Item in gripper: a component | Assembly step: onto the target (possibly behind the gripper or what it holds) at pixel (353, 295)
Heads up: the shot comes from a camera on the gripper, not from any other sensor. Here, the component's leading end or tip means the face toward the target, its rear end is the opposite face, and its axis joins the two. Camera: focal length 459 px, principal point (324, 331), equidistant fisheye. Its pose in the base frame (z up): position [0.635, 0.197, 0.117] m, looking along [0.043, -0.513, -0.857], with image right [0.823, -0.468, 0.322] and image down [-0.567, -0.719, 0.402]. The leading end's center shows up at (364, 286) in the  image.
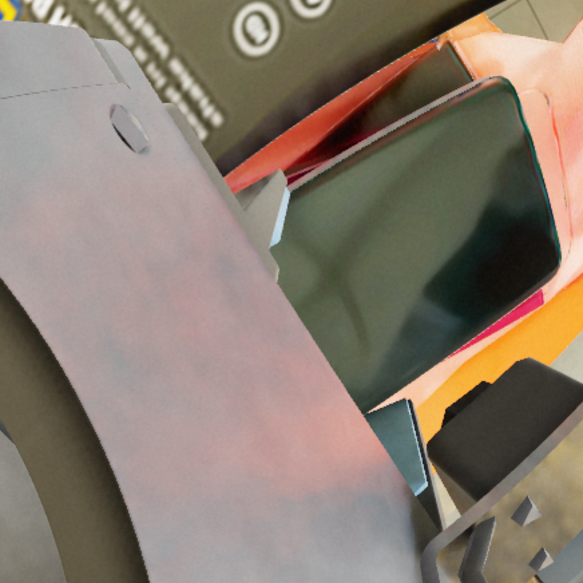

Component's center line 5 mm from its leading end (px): (371, 290)
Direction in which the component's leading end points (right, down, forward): [-0.35, -0.35, 0.87]
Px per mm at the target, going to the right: 2.6
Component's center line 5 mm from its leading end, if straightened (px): (370, 291)
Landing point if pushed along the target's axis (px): (348, 272)
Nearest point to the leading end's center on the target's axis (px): (369, 310)

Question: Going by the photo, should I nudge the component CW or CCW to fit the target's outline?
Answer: Nudge it 8.8° CW.

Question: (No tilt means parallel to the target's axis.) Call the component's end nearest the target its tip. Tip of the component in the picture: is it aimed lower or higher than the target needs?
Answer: lower

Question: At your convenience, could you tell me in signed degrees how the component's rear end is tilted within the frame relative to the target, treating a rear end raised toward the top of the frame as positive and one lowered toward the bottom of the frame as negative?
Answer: +2.9°

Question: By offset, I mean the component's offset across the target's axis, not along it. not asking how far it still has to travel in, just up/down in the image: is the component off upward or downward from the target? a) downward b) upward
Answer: b

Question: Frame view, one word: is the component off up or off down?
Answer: up

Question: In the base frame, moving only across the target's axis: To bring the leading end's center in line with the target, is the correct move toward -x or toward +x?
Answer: -x

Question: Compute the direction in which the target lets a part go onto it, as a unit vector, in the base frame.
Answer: [0.00, 0.00, -1.00]

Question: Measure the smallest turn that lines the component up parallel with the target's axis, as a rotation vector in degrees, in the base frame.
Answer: [2, -3, 0]

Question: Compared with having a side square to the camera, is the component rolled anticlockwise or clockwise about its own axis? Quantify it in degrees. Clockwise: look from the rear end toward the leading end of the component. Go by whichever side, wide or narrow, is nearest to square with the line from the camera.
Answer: 26.6° clockwise

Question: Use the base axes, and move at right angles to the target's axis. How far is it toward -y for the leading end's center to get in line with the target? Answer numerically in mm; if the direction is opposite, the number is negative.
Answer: 8.6

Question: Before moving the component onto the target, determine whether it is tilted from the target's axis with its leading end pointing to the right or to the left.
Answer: Left

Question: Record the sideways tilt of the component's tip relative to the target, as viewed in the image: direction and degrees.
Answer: Left, 1.8°
